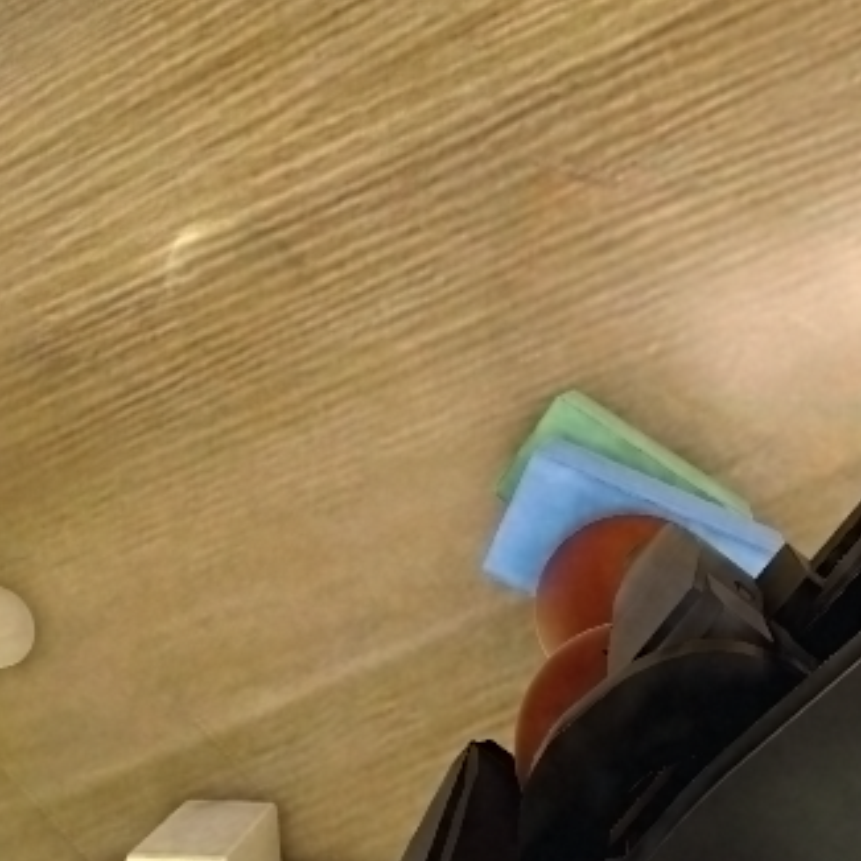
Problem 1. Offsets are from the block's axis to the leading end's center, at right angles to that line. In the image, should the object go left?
Yes
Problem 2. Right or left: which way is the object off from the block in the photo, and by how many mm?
Right, 1.7 mm
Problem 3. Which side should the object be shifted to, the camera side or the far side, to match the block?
The camera side, 6.2 mm.
